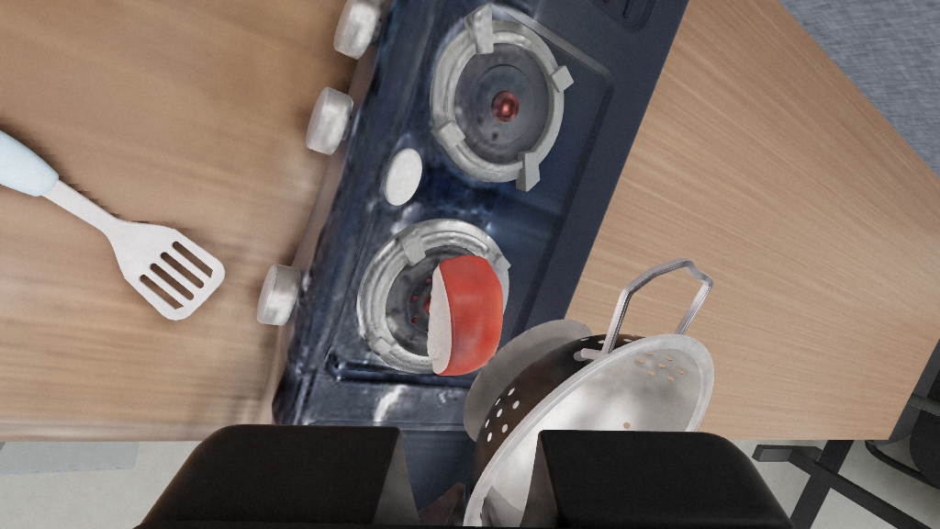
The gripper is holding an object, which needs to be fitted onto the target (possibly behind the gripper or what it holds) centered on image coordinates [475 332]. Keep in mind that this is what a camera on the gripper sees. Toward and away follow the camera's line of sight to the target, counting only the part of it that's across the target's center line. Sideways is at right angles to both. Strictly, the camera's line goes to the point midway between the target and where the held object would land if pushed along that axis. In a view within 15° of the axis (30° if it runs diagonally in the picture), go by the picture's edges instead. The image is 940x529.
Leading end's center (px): (532, 385)
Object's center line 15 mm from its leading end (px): (557, 413)
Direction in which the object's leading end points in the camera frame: [-0.47, -0.47, 0.75]
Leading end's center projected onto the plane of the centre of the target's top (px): (481, 340)
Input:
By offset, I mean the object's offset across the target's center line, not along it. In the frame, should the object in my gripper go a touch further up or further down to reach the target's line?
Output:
up
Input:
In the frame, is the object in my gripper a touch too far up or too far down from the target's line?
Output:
down
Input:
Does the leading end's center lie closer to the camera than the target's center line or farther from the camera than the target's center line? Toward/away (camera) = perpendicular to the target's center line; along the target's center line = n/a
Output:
Farther
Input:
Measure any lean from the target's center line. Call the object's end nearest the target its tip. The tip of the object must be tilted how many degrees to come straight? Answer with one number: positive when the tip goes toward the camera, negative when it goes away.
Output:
-9°
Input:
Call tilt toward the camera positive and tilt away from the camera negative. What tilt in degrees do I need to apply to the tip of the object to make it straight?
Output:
-9°
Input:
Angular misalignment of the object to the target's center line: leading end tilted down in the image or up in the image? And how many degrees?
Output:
7° up
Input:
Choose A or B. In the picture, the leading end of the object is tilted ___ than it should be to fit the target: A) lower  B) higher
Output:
B
